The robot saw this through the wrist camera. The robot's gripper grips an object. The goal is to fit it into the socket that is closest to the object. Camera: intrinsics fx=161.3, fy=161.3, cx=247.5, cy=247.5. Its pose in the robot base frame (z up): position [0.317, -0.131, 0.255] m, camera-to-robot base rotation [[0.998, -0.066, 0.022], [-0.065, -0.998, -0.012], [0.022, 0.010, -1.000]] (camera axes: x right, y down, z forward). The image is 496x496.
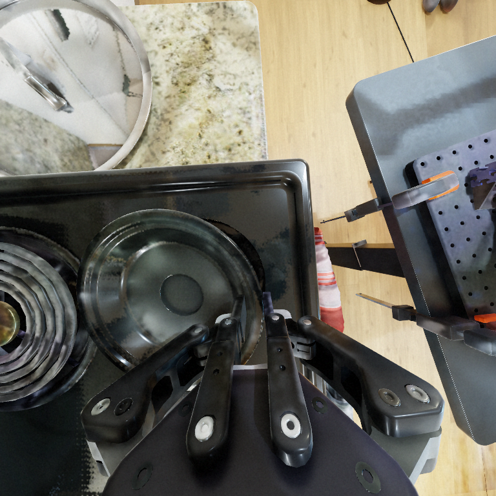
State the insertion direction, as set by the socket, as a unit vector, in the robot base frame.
[0.00, 0.00, -1.00]

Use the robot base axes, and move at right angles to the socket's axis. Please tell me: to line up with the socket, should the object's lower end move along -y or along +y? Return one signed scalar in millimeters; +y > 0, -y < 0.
5

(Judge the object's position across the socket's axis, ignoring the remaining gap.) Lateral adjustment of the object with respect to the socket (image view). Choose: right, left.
Right

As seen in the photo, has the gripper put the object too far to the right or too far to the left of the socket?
It has put it too far to the left.

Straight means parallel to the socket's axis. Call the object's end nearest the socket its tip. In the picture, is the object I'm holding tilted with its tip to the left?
No

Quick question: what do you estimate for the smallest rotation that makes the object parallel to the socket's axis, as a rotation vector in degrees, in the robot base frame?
[-9, 5, 0]

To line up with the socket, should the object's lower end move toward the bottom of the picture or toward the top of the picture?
Up

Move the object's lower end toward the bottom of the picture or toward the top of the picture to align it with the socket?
Up

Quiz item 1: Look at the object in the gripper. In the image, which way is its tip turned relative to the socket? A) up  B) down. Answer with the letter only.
A

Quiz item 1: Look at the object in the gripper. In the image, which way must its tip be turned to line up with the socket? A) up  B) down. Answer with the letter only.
B

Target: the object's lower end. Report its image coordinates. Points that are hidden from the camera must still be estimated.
(183, 293)

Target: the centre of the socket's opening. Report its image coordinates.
(199, 284)

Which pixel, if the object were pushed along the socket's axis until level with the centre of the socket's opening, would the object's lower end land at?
(188, 289)
